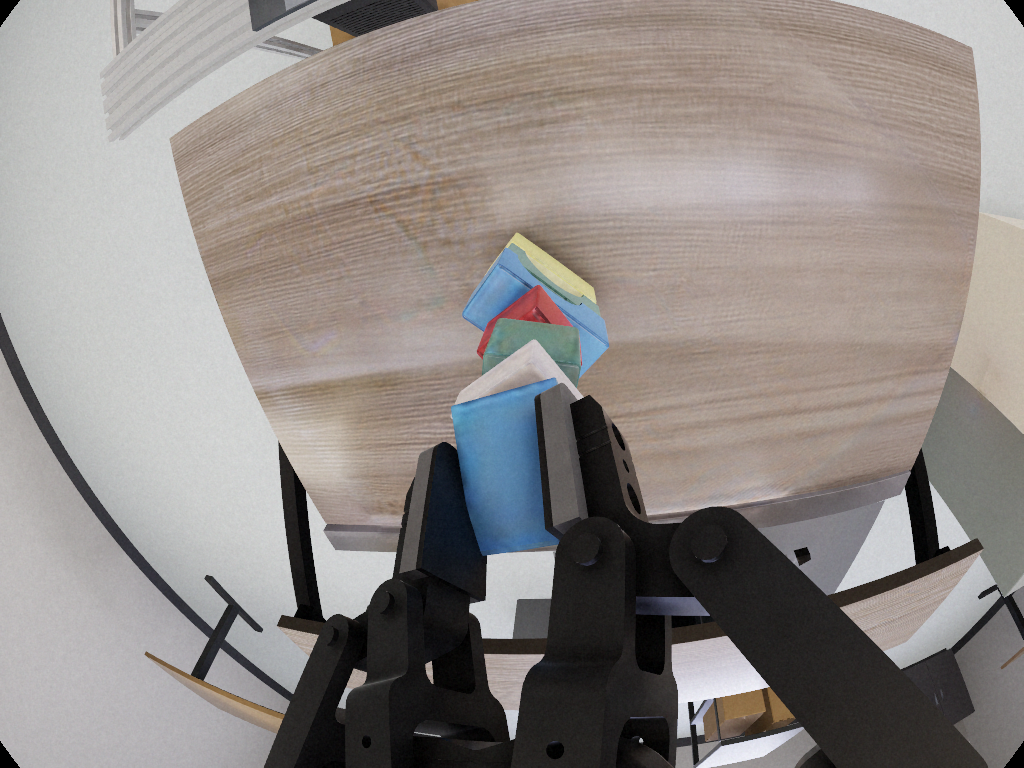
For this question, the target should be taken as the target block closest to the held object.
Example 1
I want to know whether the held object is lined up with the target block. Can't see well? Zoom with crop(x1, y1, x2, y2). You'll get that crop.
crop(380, 280, 630, 530)
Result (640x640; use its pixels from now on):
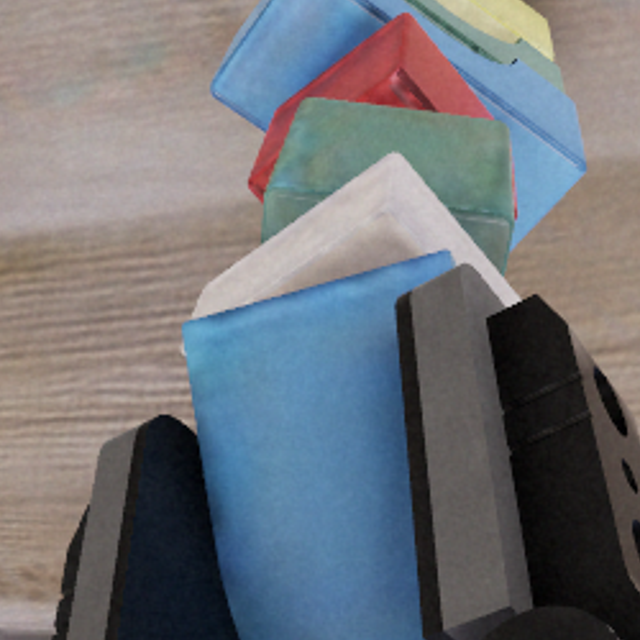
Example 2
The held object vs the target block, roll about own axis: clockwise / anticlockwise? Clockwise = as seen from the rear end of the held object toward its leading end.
clockwise
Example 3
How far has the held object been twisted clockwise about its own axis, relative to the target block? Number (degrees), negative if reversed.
18.9
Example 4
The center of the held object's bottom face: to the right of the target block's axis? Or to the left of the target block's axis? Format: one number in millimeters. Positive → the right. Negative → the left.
0.2
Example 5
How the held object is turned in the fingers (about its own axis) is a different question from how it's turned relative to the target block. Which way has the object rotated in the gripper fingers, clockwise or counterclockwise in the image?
Clockwise
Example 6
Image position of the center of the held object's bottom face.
(361, 392)
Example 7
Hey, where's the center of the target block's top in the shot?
(361, 375)
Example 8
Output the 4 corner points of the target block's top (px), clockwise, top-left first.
(171, 354), (388, 205), (553, 395), (339, 514)
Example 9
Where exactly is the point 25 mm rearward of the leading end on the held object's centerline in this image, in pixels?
(337, 560)
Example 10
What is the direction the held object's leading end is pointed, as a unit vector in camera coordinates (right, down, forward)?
[0.10, -0.51, 0.86]
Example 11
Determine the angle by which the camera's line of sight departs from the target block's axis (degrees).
36.5°
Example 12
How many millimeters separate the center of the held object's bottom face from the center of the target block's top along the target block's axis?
3.2 mm
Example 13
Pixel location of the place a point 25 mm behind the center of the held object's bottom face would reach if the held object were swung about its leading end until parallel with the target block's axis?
(336, 559)
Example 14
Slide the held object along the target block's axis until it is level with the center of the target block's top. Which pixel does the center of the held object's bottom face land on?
(363, 374)
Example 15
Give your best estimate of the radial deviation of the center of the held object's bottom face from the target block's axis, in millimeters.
0.3 mm
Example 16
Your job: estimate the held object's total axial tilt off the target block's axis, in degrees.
0.2°
